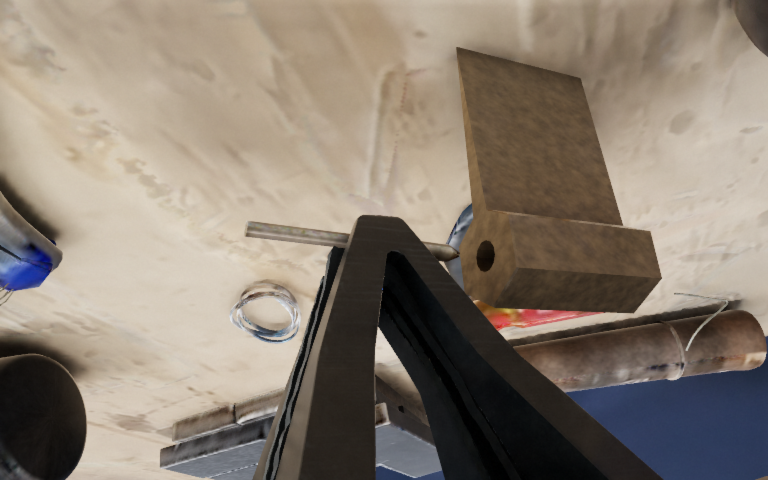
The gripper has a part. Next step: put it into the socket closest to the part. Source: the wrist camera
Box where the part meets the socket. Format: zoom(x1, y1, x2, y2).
zoom(400, 200, 510, 310)
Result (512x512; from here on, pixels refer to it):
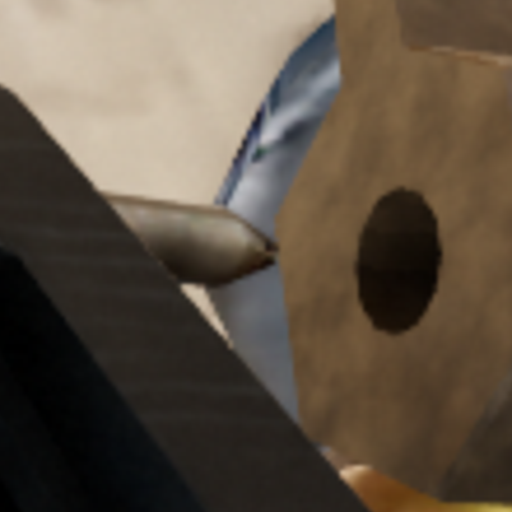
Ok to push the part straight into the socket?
Yes. It's lined up and straight, so slide it straight in.
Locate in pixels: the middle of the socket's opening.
(397, 261)
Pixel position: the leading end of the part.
(272, 254)
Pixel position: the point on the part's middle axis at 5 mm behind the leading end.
(184, 243)
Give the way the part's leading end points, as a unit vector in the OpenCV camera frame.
[0.91, 0.12, 0.40]
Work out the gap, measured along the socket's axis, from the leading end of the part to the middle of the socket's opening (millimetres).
7
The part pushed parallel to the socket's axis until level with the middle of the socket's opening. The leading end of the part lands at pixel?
(392, 264)
